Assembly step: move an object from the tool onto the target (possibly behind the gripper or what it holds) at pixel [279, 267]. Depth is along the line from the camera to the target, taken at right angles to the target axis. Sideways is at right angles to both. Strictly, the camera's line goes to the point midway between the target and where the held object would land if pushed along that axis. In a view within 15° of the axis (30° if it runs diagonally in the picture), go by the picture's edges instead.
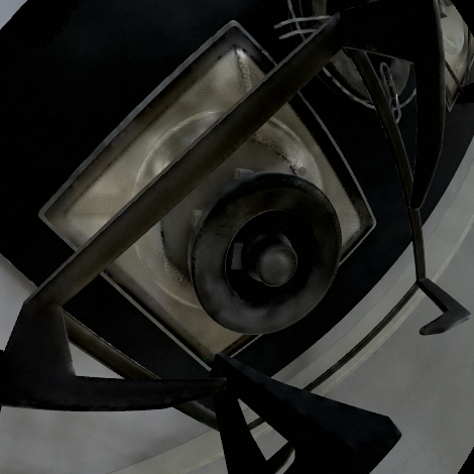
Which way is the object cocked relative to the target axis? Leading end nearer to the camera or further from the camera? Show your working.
If it were straight, the object would be seen about 43° from end-on
It's seen about 51° from end-on
Its tail end leans 51 - 43 = 8° further from the camera, so its leading end points nearer to the camera
Answer: nearer
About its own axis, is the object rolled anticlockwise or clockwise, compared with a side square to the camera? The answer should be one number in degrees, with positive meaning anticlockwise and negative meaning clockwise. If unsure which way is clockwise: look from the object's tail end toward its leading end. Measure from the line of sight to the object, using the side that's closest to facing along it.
-8
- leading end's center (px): (304,296)
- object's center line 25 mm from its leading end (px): (327,322)
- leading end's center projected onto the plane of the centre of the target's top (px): (277,268)
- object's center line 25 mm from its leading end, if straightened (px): (324,319)
